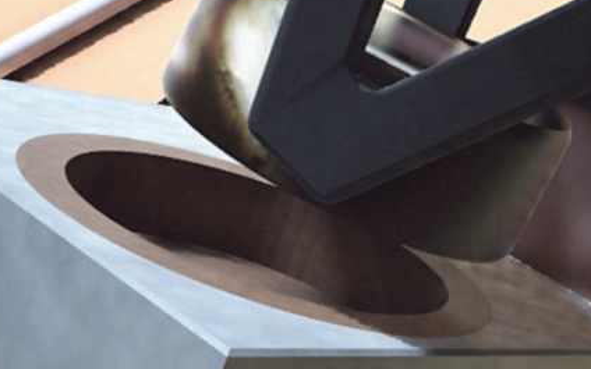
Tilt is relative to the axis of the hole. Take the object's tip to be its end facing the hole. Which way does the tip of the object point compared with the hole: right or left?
Left

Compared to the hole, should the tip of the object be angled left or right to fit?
Right.

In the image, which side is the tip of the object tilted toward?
Left

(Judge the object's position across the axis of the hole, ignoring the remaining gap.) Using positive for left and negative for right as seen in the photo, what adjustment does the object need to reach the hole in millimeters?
+6.7 mm

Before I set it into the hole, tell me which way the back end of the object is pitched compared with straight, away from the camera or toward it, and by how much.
Toward the camera by 2°

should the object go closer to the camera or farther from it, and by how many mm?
closer to the camera, 3.8 mm

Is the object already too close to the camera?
No
